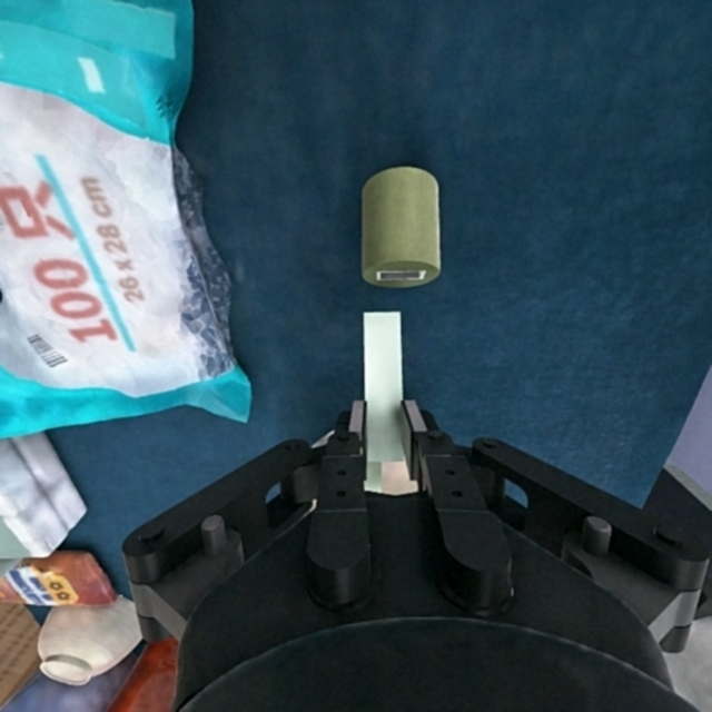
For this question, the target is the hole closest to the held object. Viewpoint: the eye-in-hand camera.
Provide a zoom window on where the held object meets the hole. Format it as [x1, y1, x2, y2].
[270, 260, 470, 460]
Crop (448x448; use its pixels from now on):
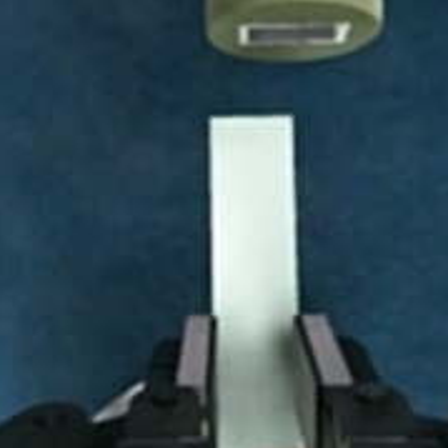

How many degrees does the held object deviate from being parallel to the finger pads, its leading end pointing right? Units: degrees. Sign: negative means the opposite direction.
0

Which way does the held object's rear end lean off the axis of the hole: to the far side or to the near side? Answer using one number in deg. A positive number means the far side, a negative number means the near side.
0

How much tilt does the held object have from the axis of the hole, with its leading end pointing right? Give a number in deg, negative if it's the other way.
-1

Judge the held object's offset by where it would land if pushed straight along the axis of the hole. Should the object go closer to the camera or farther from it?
Closer

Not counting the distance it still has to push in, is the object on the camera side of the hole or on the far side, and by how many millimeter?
On the far side, 8.6 mm.
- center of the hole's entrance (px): (292, 34)
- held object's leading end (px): (250, 121)
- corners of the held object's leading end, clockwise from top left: (211, 117), (291, 116), (287, 124), (210, 125)
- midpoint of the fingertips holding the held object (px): (257, 369)
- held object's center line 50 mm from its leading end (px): (254, 333)
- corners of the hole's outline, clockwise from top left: (248, 27), (341, 25), (335, 40), (247, 42)
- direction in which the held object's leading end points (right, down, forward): [-0.01, -0.99, 0.11]
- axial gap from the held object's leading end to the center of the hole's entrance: 17.9 mm
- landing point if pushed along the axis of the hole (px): (249, 48)
